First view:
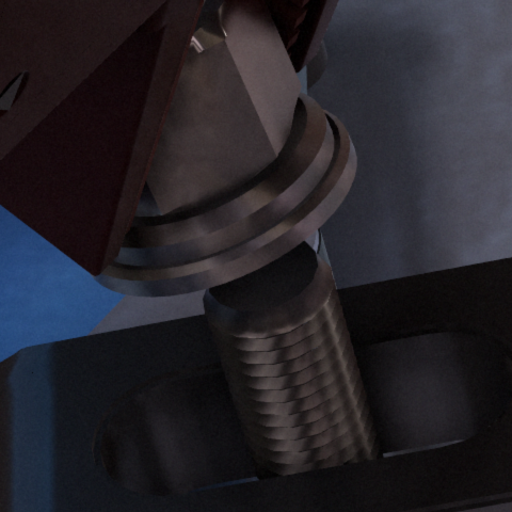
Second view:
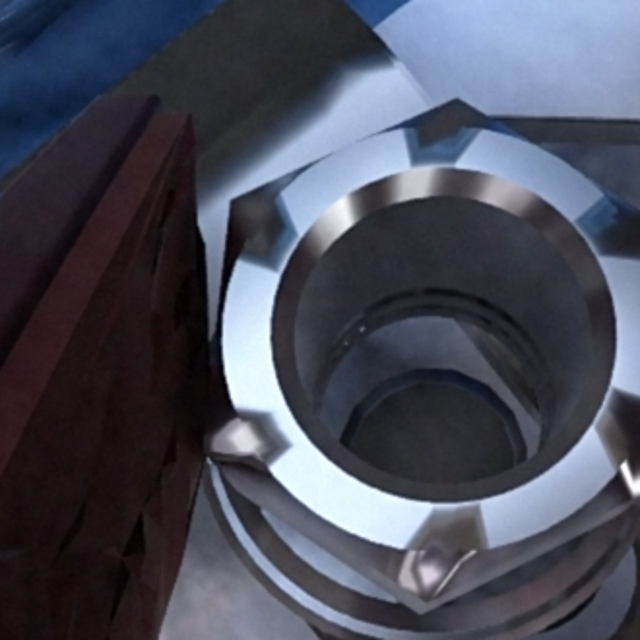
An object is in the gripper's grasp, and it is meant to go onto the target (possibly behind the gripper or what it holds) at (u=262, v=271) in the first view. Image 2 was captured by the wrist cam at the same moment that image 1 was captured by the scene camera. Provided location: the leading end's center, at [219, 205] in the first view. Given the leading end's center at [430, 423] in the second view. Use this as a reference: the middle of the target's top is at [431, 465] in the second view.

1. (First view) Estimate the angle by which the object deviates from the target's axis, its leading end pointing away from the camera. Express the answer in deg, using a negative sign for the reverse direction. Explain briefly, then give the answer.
Leading end at [219, 205]
10 mm back along its center line: [185, 131]
If it were straight, that would be at [198, 135]
The difference has a component of 10.0 px further from the camera
At about 5.8 px/mm, that's 10.0 / 5.8 = 1.7 mm
Its rear end leans asin(1.7 / 10) = 10° that way, so its leading end points nearer to the camera
=> -10

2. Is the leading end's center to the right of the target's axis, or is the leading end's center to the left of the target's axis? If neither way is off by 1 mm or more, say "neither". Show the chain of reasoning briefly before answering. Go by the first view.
Leading end at [219, 205], target at [262, 271]
Gap along the axis ≈ 8.8 mm
Pushed straight on, it lands at [237, 264]
Its miss has a component of 21.4 px to the left
Scale that way ≈ 9.04 px/mm
Offset = 21.4 / 9.04 = 2.4 mm
=> Left

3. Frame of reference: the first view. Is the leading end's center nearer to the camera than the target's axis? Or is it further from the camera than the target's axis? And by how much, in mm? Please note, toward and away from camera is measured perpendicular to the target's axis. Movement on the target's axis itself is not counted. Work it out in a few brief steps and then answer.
Leading end at [219, 205], target at [262, 271]
Gap along the axis ≈ 8.8 mm
Pushed straight on, it lands at [237, 264]
Its miss has a component of 14.4 px further from the camera
Scale that way ≈ 5.89 px/mm
Offset = 14.4 / 5.89 = 2.4 mm
=> 2.4 mm further
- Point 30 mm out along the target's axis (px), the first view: [199, 61]
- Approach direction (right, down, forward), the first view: [0.18, 0.68, 0.71]
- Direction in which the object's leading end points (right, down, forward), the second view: [-0.01, 0.26, 0.97]
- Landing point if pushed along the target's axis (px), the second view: [430, 420]

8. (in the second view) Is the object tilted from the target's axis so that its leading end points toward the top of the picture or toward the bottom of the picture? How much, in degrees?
12° down

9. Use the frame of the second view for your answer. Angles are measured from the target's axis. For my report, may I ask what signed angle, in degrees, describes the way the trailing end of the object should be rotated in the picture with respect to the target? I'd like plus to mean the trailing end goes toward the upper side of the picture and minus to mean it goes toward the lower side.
-12°
